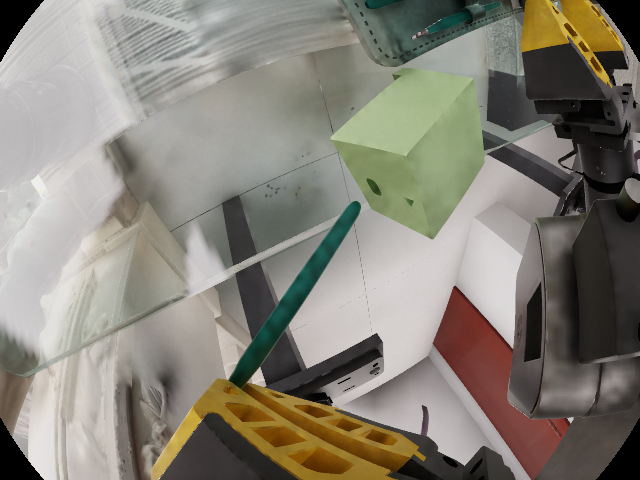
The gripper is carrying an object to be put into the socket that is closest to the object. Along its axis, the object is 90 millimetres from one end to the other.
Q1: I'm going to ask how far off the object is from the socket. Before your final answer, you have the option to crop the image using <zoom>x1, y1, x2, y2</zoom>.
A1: <zoom>250, 140, 380, 270</zoom>
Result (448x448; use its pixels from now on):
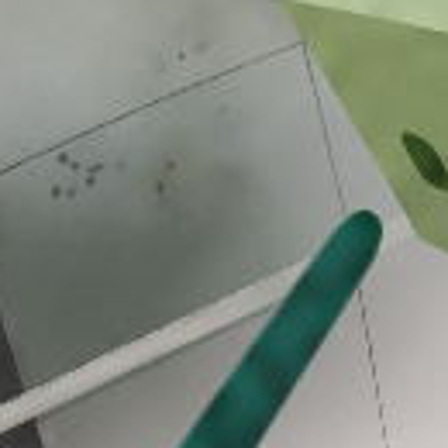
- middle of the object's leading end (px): (372, 216)
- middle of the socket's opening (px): (427, 162)
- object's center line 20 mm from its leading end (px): (253, 396)
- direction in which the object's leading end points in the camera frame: [0.55, -0.83, 0.09]
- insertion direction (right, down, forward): [0.67, -0.74, 0.10]
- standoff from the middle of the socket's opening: 7 mm
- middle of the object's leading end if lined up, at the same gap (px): (379, 215)
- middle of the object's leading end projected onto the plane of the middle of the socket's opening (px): (419, 164)
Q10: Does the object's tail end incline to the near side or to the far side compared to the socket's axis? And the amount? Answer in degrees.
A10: 0°
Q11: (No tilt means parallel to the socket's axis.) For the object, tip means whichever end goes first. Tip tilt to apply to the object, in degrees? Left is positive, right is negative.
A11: -8°
